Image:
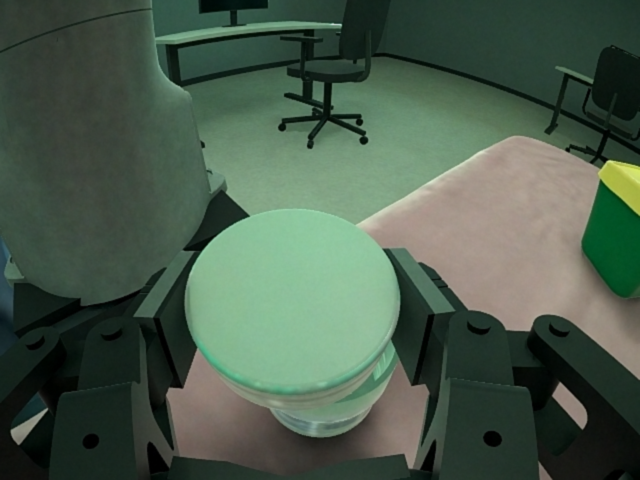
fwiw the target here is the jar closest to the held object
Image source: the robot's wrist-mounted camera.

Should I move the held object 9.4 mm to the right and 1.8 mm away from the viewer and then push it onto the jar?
No. Swing the held object's tail end 9° away from the viewer, pivoting on its leading end. Then make that move, and guide it straight on.
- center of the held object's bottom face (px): [293, 319]
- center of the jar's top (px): [323, 329]
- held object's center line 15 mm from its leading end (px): [291, 293]
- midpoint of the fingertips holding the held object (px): [292, 281]
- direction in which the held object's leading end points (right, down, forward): [-0.04, 0.66, 0.75]
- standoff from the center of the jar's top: 7.6 mm
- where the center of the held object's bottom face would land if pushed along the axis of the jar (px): [294, 333]
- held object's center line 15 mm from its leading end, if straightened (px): [292, 286]
